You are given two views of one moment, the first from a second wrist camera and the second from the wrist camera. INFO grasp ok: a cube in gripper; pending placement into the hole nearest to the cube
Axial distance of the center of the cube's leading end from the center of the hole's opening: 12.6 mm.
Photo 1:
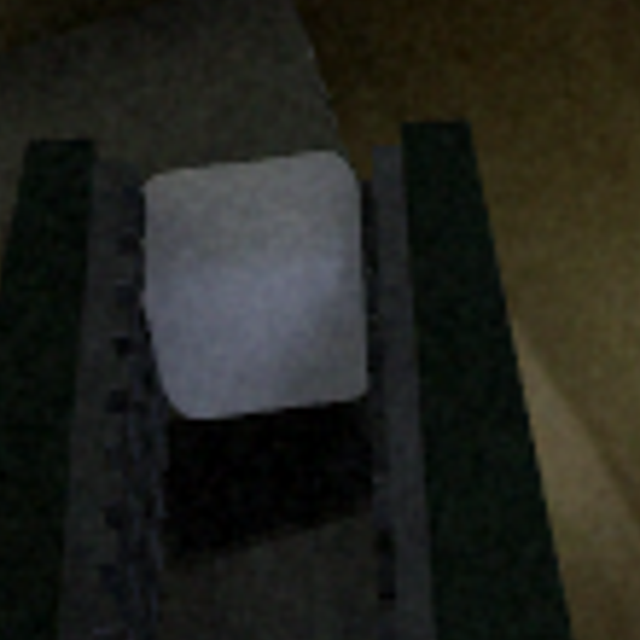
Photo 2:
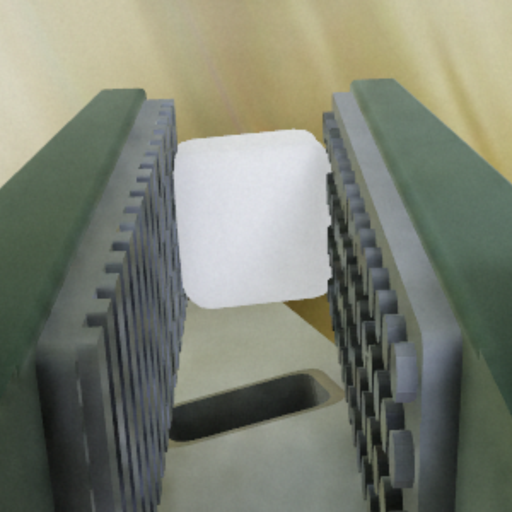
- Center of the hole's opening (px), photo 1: [255, 462]
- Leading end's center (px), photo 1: [272, 358]
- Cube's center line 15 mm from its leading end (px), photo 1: [248, 221]
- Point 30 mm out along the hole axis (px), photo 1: [146, 183]
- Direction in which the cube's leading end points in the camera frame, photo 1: [0.12, 0.69, 0.71]
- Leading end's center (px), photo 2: [258, 292]
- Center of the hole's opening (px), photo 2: [243, 406]
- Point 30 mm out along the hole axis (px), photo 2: [178, 139]
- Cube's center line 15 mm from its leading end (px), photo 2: [247, 151]
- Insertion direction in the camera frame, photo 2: [0.22, 0.93, 0.31]
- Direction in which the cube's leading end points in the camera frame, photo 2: [0.08, 0.91, 0.41]
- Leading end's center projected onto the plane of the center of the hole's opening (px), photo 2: [284, 401]
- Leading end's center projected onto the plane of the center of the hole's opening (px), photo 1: [312, 468]
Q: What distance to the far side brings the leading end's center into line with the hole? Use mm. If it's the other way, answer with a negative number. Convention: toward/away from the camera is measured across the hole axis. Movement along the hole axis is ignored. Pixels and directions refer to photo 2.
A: 2.0
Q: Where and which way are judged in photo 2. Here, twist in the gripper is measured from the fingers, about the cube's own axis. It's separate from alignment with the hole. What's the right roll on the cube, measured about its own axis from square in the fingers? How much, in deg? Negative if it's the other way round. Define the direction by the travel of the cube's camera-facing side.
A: 6
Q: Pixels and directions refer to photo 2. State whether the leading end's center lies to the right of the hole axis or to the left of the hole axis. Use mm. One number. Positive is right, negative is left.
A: 4.6
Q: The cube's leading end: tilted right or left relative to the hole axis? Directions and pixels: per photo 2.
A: Left
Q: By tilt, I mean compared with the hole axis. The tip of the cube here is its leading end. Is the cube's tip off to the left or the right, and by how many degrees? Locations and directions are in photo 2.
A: The left, 8°
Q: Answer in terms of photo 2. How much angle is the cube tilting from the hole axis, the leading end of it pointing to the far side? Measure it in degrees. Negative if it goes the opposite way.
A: 6
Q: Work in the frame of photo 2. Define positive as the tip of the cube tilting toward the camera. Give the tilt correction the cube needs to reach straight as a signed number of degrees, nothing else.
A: 6
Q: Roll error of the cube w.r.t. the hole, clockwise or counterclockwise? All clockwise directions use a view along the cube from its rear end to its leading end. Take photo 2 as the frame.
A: Clockwise
